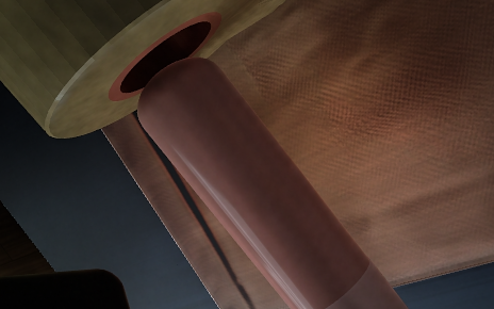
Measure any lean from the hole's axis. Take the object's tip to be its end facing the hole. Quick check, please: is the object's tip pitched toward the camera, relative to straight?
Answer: No
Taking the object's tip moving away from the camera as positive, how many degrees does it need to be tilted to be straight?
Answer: -5°
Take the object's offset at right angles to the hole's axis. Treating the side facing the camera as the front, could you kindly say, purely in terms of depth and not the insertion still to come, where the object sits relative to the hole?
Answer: Behind it
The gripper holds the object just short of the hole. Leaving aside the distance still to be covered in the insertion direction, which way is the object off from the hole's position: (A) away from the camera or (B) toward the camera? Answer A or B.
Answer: A
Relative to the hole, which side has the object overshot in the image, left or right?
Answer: Left
